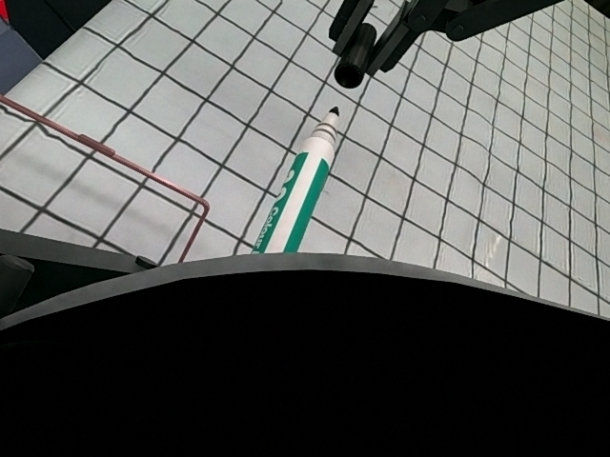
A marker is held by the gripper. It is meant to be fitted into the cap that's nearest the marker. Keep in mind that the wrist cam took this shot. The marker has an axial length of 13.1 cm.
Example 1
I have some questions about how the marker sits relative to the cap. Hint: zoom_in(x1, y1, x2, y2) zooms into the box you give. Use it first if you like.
zoom_in(280, 0, 420, 140)
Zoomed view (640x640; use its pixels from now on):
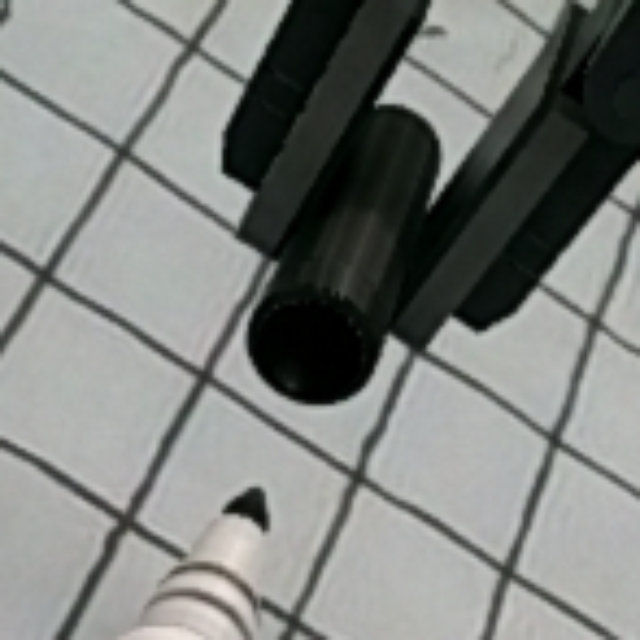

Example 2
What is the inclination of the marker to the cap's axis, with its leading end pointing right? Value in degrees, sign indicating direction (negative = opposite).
1

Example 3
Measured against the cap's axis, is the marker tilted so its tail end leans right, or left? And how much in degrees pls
left, 1°

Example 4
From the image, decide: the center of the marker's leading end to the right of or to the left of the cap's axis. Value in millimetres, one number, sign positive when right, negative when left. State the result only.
0.6

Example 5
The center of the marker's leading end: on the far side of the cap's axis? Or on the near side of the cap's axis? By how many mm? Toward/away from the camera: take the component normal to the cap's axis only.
near side, 2.9 mm
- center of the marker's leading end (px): (257,491)
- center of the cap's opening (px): (309,350)
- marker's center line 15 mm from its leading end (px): (218,582)
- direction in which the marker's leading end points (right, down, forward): [0.31, -0.79, 0.53]
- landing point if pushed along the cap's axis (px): (322,332)
